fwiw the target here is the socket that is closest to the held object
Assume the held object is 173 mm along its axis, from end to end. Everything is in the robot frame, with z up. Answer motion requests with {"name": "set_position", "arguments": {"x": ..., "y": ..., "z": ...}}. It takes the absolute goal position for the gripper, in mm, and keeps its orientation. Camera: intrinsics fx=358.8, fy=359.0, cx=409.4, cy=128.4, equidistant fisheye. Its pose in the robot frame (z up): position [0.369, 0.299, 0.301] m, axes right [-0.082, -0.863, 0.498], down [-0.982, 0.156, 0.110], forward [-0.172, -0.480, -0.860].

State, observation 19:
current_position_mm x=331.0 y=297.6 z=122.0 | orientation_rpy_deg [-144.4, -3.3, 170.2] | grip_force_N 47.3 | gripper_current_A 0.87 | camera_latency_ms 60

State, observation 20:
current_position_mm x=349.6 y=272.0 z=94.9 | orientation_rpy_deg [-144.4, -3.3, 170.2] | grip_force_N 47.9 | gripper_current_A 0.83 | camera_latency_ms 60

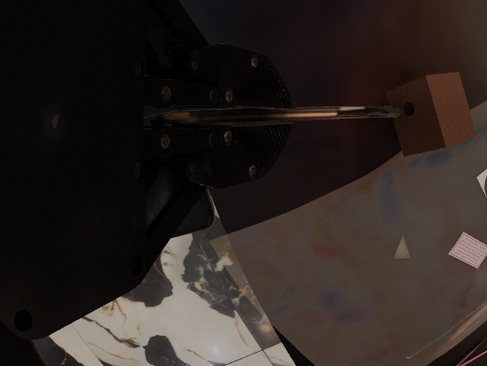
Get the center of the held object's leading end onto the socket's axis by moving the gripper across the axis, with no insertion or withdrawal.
{"name": "set_position", "arguments": {"x": 350.3, "y": 271.2, "z": 97.3}}
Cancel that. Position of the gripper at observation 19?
x=331.0 y=297.6 z=122.0
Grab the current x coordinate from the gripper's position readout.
349.6
